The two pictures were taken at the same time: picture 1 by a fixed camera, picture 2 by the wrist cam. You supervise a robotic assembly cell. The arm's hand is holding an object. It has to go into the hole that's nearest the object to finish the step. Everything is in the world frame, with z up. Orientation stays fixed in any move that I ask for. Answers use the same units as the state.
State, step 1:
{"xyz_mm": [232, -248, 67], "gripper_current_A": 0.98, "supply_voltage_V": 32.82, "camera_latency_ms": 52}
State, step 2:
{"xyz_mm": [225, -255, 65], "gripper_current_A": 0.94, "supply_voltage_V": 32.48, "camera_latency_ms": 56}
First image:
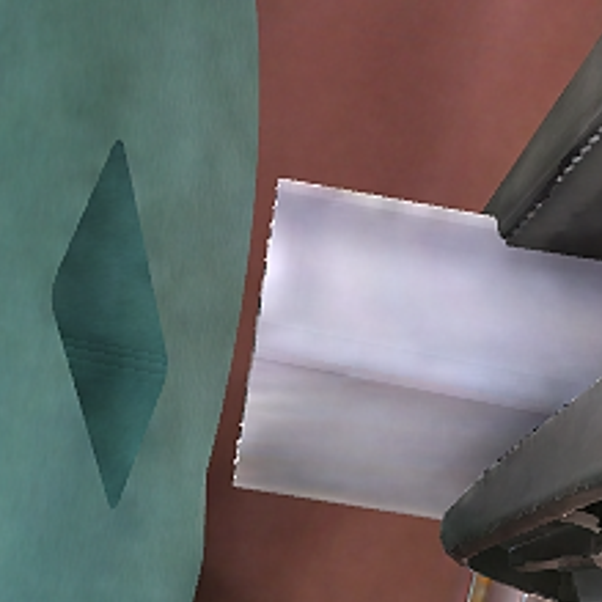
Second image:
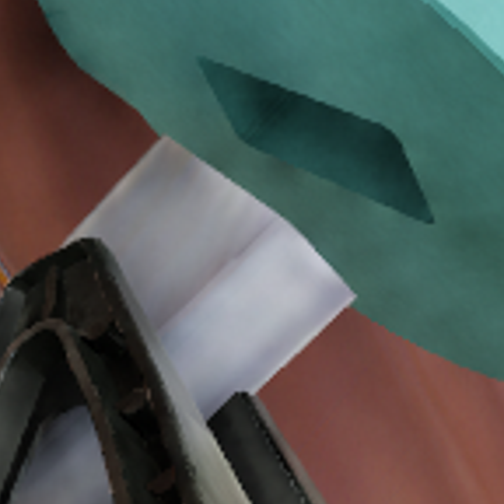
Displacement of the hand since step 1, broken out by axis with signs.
[-7, -7, -2]
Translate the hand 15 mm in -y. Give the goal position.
[225, -270, 65]
